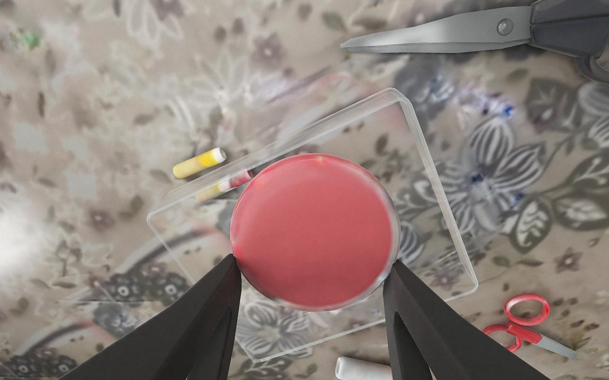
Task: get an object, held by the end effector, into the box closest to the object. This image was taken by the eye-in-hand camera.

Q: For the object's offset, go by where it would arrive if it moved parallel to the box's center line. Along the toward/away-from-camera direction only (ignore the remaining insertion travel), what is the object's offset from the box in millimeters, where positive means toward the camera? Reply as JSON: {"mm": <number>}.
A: {"mm": 25.7}
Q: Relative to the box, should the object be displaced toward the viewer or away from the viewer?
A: Away from the viewer
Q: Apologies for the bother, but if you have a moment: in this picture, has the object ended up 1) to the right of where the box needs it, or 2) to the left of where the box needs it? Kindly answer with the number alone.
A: 2
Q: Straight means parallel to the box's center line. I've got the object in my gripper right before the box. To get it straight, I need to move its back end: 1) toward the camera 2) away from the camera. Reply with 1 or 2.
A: 2
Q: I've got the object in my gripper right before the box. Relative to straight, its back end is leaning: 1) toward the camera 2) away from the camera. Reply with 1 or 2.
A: 1
